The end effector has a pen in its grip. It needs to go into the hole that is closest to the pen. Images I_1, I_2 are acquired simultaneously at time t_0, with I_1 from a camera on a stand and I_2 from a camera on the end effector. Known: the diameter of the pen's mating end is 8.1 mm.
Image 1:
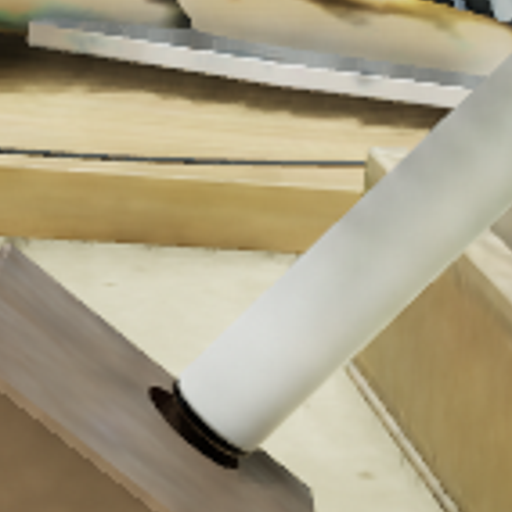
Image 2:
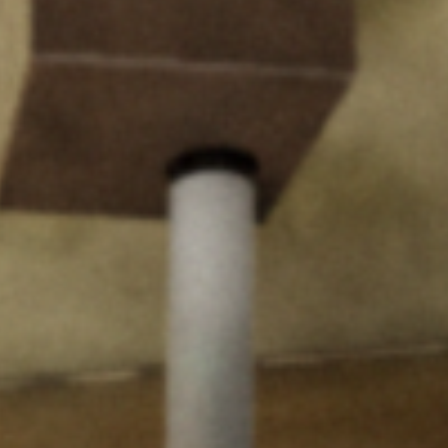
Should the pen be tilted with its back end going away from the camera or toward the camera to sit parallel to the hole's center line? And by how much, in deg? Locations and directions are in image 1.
0°
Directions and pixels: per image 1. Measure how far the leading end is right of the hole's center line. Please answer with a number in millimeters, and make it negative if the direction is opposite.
0.4
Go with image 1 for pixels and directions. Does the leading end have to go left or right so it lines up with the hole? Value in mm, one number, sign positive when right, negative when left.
-0.4
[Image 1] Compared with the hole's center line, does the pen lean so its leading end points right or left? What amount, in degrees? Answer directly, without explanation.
2° left
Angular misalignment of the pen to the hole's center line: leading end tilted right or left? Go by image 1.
Left
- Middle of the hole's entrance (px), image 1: (194, 427)
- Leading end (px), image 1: (206, 423)
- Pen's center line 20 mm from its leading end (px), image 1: (392, 243)
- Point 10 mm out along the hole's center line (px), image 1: (283, 335)
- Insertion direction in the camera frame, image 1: [-0.70, 0.70, 0.13]
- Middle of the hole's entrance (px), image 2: (211, 167)
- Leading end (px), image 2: (211, 177)
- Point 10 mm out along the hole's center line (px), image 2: (212, 262)
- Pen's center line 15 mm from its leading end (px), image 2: (210, 323)
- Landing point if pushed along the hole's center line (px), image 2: (211, 169)
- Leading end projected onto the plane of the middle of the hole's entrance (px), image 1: (198, 431)
